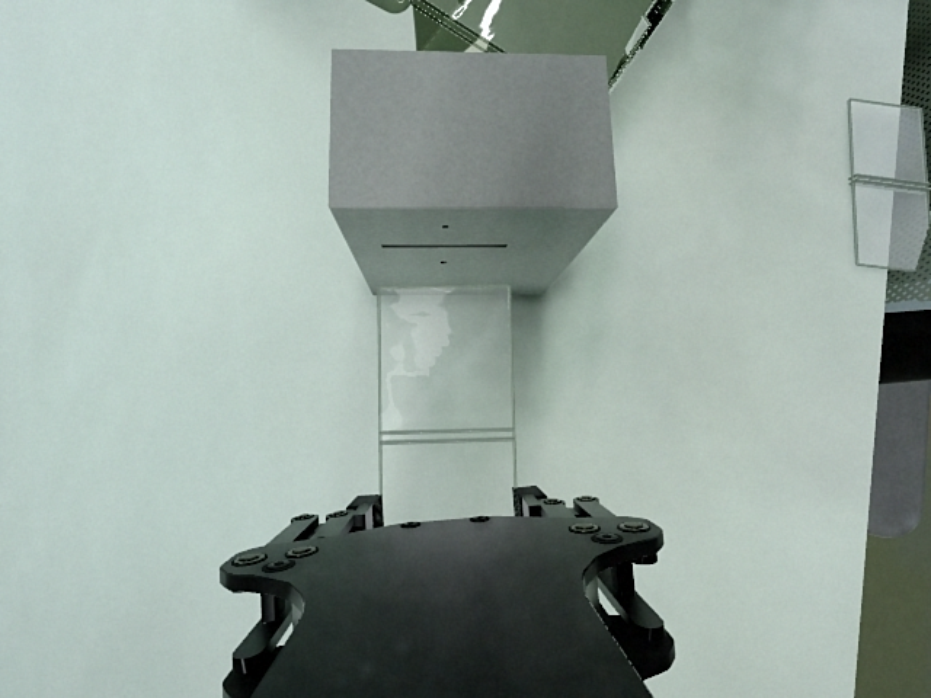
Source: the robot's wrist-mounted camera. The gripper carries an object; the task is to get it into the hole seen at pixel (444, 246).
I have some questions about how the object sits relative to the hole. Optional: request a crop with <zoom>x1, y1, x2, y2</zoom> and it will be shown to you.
<zoom>230, 0, 760, 530</zoom>
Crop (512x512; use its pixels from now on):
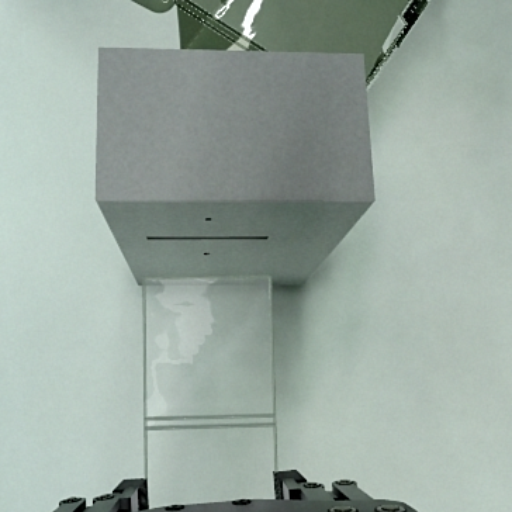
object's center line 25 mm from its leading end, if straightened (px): (208, 341)
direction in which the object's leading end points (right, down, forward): [-0.02, -1.00, 0.07]
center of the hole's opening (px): (207, 238)

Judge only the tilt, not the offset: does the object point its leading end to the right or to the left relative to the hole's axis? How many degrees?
0°
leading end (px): (207, 276)
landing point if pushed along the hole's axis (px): (206, 224)
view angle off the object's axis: 78°
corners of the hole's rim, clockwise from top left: (146, 236), (268, 236), (267, 239), (146, 239)

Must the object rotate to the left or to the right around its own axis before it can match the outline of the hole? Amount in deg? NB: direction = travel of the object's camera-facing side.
right, 1°

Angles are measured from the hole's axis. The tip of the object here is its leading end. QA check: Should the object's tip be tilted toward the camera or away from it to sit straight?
The tip should be tilted 5° away from the camera.

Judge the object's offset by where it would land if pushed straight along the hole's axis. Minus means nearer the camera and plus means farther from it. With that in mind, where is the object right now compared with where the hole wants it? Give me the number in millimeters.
-14.0 mm
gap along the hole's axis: 20.5 mm
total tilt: 5°
